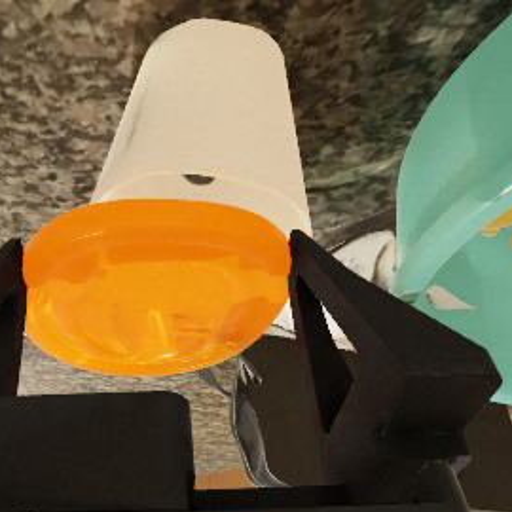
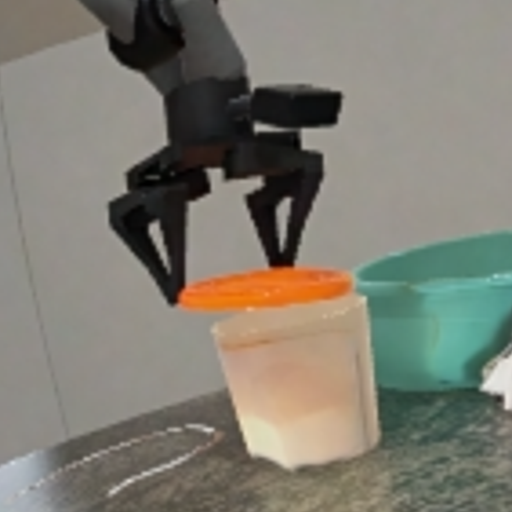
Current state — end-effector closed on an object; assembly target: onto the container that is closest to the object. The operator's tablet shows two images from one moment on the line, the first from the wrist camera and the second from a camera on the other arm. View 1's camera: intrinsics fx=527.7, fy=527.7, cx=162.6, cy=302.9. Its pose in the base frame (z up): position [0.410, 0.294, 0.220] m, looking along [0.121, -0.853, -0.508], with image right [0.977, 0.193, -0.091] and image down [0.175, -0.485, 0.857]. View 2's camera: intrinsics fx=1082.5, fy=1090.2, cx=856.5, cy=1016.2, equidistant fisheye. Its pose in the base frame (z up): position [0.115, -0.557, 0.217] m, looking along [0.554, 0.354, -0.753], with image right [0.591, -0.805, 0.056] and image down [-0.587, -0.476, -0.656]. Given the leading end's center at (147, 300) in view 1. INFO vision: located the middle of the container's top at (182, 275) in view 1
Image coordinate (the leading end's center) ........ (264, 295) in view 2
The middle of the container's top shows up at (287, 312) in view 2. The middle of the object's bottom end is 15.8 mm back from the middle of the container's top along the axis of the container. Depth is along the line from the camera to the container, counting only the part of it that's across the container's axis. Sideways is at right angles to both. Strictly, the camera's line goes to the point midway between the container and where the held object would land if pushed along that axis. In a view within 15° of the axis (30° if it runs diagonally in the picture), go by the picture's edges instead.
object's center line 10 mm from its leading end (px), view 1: (148, 323)
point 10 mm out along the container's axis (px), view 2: (285, 297)
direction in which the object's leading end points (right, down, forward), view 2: [-0.18, 0.70, 0.69]
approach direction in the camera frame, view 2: [-0.06, 0.66, 0.75]
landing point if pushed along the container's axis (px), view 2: (268, 318)
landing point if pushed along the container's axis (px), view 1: (151, 267)
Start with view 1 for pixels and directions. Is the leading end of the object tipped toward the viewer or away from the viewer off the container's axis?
toward
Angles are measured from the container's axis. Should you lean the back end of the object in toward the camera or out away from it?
toward
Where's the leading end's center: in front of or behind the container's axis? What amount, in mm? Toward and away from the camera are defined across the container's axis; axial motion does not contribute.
in front, 3 mm
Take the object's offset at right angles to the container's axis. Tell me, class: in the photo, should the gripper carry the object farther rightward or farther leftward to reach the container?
It should carry it farther rightward.
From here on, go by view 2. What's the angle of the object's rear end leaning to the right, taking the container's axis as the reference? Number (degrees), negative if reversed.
8
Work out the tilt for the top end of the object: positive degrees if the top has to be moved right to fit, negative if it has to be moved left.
-8°
